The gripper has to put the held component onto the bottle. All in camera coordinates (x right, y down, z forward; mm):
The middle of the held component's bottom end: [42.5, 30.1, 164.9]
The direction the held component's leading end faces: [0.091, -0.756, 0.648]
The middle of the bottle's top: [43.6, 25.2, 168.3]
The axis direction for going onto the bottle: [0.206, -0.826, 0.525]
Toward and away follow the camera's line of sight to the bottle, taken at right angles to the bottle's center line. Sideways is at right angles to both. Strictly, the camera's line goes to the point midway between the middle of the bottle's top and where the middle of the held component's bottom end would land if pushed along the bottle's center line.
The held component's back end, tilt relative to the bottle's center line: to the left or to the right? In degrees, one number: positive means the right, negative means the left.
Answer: 8

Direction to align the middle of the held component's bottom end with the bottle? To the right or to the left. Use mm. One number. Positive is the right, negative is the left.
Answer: 0

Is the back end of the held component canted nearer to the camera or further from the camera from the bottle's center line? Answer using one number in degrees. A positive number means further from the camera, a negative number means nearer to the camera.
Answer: -7
